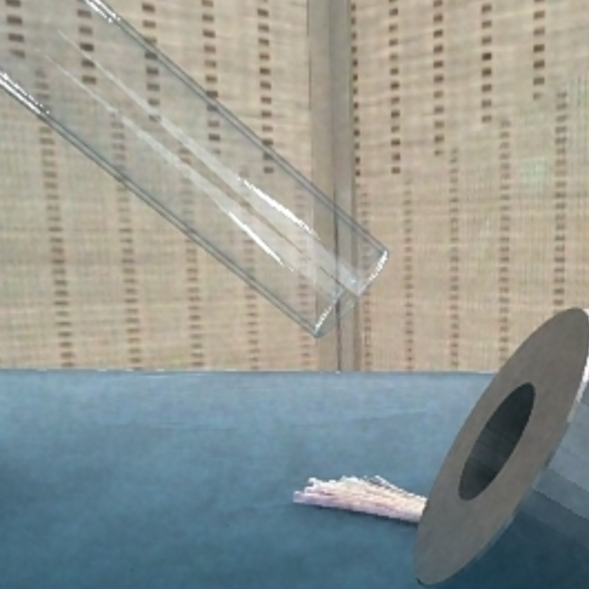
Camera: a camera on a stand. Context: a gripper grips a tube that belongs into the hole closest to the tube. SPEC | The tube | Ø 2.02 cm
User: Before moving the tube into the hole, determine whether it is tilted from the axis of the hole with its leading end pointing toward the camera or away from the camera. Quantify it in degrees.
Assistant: away, 6°

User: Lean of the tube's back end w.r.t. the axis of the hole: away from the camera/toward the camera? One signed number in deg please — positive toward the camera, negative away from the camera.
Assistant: 6

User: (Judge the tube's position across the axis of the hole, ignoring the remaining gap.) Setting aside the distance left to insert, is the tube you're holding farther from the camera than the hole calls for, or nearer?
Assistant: Farther

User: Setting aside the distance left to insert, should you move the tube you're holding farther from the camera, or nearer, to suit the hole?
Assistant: Nearer
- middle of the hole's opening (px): x=495, y=441
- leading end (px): x=353, y=294
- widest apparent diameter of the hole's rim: 135 px
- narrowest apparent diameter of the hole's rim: 38 px
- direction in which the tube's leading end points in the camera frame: [0.73, 0.60, 0.32]
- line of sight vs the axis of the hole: 74°
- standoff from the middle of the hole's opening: 33.0 mm
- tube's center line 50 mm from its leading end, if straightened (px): x=84, y=130
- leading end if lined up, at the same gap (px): x=328, y=342
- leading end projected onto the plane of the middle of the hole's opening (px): x=508, y=389
